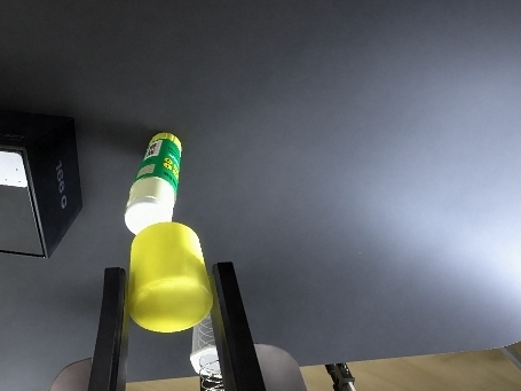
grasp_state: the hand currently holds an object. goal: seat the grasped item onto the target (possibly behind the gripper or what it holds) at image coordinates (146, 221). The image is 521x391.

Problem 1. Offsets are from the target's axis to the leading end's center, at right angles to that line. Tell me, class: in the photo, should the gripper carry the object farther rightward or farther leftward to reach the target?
It should carry it farther leftward.
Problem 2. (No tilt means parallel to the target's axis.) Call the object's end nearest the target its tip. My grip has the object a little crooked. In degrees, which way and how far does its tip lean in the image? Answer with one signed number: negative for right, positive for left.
9°
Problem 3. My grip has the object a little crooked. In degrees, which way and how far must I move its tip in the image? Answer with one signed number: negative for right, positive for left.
-9°
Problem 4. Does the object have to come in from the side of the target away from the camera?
No
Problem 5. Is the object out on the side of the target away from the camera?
No
